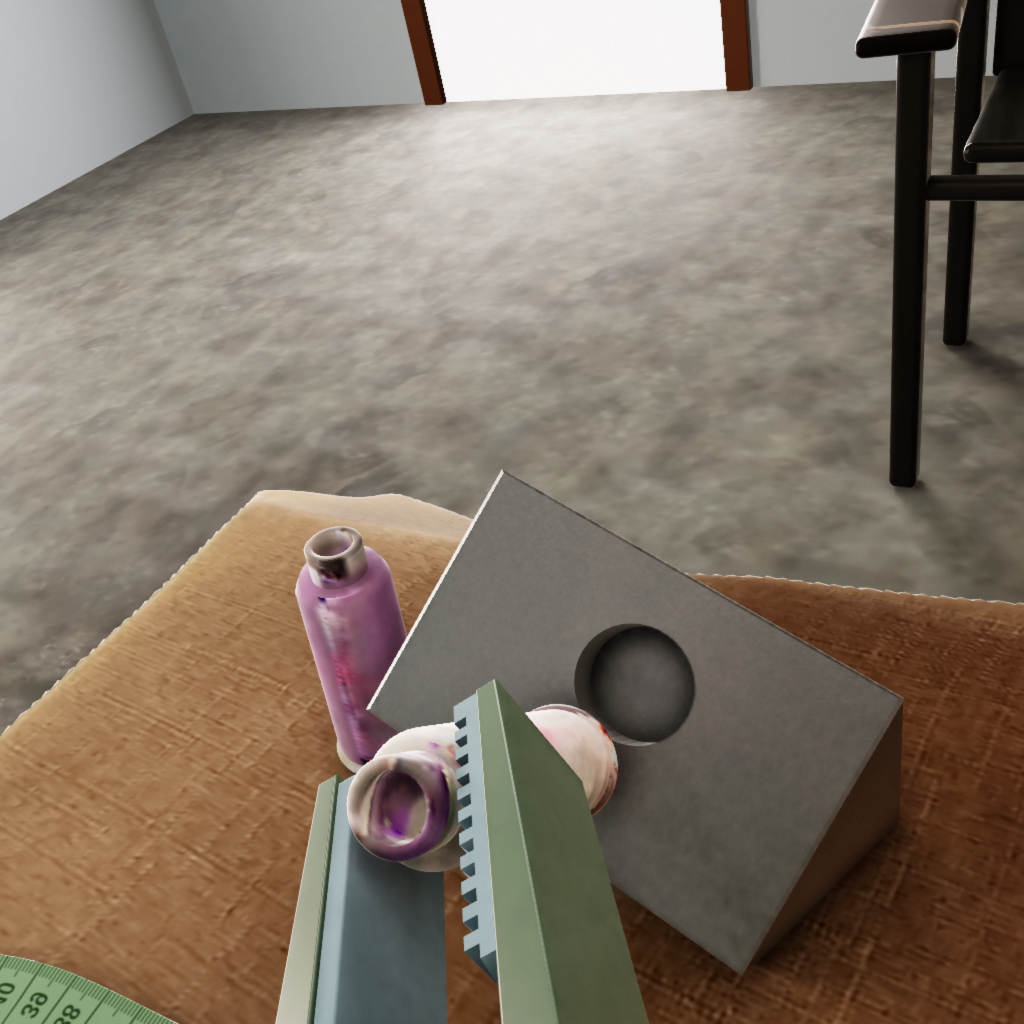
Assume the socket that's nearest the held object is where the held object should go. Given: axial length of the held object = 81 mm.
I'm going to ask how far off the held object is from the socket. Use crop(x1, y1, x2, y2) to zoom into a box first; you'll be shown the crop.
crop(380, 510, 810, 940)
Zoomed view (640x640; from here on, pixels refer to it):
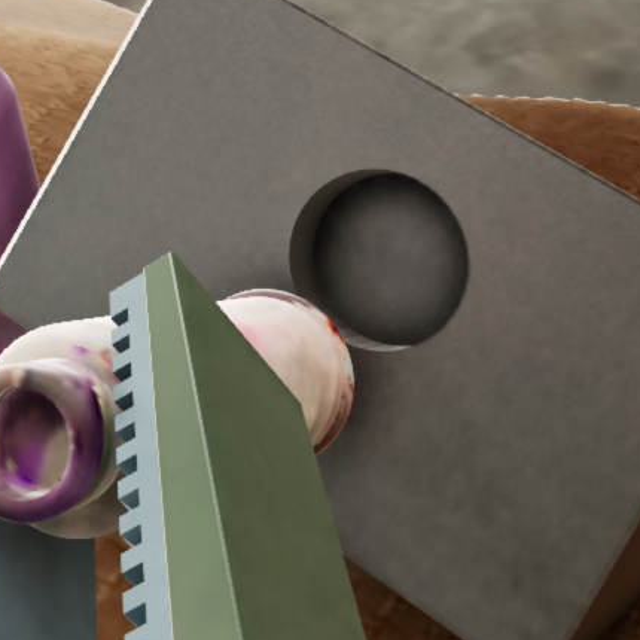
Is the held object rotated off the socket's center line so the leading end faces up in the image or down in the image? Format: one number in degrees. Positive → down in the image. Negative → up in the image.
1
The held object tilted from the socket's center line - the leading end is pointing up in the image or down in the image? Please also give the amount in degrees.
1° down
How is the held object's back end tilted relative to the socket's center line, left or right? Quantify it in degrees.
0°
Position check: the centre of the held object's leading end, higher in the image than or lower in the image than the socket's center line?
Lower
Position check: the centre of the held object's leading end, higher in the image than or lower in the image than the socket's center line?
Lower
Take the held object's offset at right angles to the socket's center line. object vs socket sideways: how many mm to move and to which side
12.5 mm, right
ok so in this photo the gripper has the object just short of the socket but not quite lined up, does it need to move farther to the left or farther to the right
farther to the right
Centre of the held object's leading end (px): [270, 376]
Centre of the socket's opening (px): [377, 259]
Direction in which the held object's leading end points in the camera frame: [0.33, 0.16, 0.93]
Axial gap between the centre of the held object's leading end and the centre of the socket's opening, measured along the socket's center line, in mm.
Can't tell exactly from nearly end-on: probably 6 to 30 mm. A side view would settle it.
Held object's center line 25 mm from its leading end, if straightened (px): [212, 392]
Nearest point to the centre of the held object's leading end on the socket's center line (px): [359, 259]
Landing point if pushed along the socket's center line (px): [292, 371]
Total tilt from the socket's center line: 1°
